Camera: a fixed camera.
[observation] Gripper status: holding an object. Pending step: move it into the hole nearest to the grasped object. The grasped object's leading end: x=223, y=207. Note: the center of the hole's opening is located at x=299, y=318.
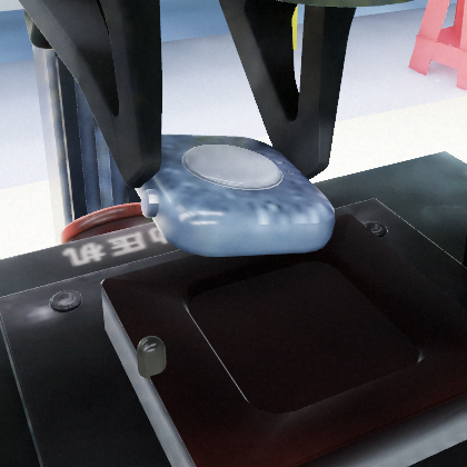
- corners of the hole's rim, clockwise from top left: x=171, y=287, x=326, y=243, x=443, y=352, x=261, y=423
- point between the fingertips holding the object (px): x=231, y=180
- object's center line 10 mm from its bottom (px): x=232, y=168
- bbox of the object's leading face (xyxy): [118, 165, 342, 263]
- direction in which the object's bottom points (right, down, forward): [-0.20, 0.93, 0.32]
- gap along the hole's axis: 32.3 mm
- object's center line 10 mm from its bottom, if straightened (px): x=223, y=168
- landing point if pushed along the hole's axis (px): x=225, y=321

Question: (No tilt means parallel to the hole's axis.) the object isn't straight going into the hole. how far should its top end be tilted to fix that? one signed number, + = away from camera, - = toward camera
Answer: -5°

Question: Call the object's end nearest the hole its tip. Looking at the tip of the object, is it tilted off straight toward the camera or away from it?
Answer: Toward

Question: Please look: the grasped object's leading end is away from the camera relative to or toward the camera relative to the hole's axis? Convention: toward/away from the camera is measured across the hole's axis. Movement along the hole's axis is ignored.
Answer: toward

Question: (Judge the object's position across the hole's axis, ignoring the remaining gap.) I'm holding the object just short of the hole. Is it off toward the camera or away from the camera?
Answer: It's off toward the camera.

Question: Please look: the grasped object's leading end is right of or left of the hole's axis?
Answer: left

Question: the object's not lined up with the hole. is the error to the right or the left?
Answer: to the left

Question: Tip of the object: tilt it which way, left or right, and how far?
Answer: 11° to the right

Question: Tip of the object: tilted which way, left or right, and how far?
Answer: 11° to the left

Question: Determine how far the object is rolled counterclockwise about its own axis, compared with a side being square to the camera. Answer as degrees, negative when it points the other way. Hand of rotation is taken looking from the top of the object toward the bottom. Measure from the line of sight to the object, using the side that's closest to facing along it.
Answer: 27
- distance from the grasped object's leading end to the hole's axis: 18.4 mm
